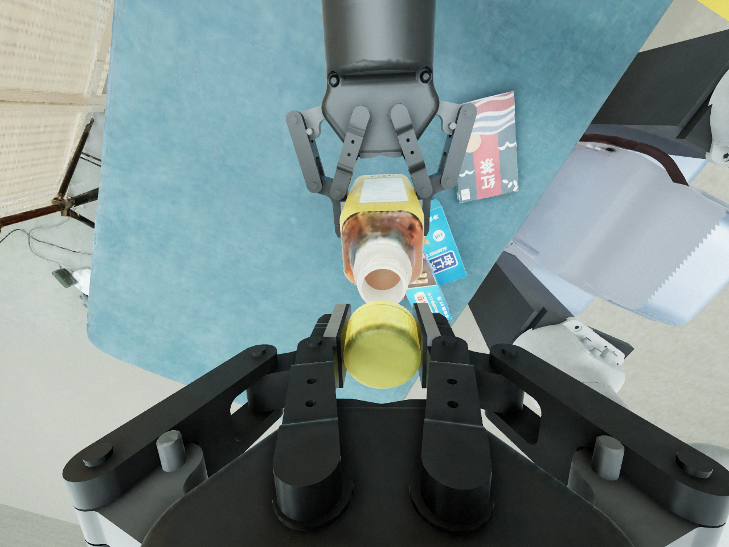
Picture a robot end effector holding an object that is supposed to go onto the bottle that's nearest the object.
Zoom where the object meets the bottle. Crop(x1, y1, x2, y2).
crop(290, 220, 470, 400)
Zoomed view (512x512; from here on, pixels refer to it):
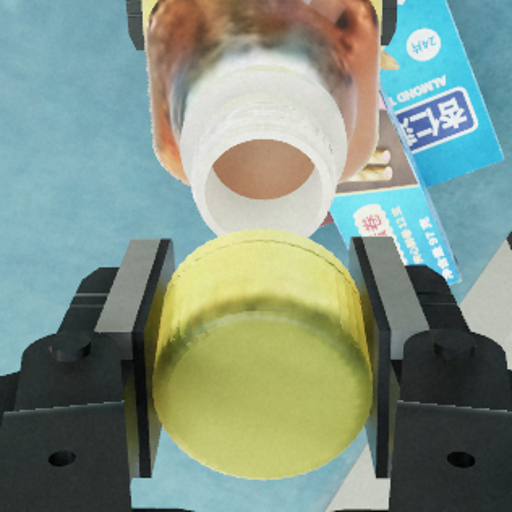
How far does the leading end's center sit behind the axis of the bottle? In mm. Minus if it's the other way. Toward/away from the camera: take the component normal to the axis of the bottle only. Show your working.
Leading end at (261, 311), bottle at (263, 192)
Gap along the axis ≈ 28.8 mm
Pushed straight on, it lands at (261, 222)
Its miss has a component of 29.1 px away from the viewer
Scale that way ≈ 4.81 px/mm
Offset = 29.1 / 4.81 = 6.0 mm
Answer: 6.0
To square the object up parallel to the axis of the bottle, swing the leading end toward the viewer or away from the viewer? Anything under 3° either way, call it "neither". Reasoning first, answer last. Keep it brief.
Leading end at (261, 311)
20 mm back along its center line: (262, 395)
If it were straight, that would be at (261, 394)
The difference has a component of 0.5 px away from the viewer
At about 5.8 px/mm, that's 0.5 / 5.8 = 0.1 mm
Its rear end leans asin(0.1 / 20) = 0° that way
Answer: neither
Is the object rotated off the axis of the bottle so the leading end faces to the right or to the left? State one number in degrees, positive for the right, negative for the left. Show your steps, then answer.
Leading end at (261, 311)
20 mm back along its center line: (262, 395)
If it were straight, that would be at (261, 394)
The difference has a component of 0.8 px to the right
At about 7.27 px/mm, that's 0.8 / 7.27 = 0.1 mm
Its rear end leans asin(0.1 / 20) = 0° that way
Answer: 0
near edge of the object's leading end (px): (261, 225)
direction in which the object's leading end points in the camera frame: [0.04, -0.42, 0.90]
